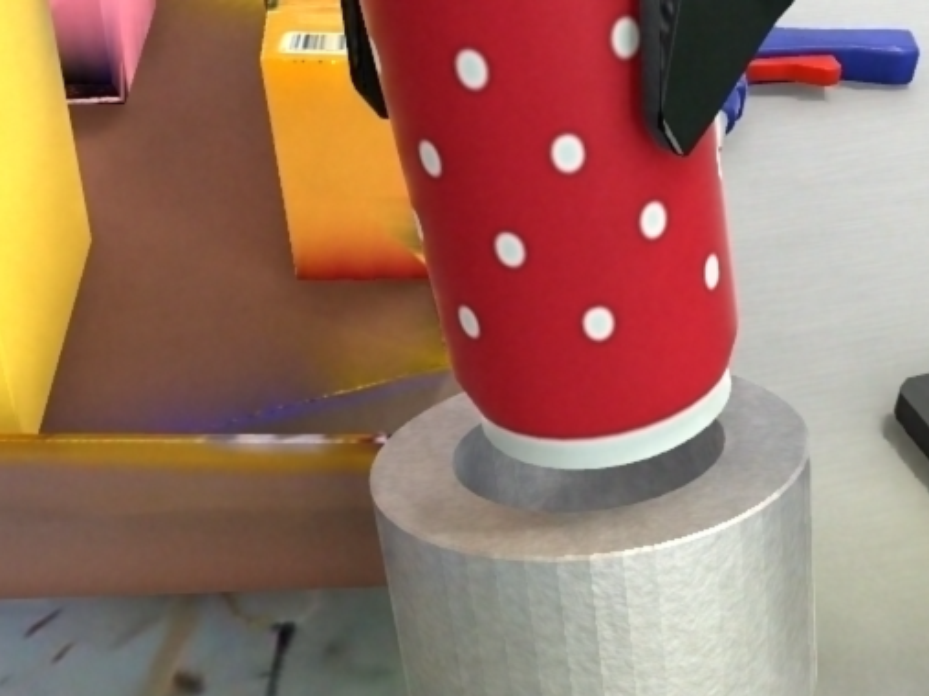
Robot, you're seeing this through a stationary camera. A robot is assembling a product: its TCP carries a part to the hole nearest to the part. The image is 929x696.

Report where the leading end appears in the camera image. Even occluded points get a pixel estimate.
(605, 397)

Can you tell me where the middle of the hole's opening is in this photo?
(587, 445)

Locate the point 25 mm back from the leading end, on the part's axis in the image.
(585, 288)

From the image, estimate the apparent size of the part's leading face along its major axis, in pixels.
252 px

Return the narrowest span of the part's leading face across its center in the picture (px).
128 px

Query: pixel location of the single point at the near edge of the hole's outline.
(593, 510)

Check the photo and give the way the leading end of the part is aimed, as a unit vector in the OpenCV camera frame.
[0.17, 0.83, 0.53]

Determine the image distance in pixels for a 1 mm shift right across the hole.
4.7

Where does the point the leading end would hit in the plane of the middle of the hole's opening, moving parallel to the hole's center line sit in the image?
(611, 458)

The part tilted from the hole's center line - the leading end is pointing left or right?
Right

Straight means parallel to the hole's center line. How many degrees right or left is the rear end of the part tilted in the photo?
4° left.

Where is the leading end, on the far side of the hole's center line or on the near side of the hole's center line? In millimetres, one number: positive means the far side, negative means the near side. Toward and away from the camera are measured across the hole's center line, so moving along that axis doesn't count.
-7.4

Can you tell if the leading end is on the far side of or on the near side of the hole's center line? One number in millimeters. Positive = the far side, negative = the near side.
-7.4

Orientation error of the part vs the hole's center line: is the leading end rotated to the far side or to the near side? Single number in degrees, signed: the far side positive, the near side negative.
7

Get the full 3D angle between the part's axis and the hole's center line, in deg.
8 degrees
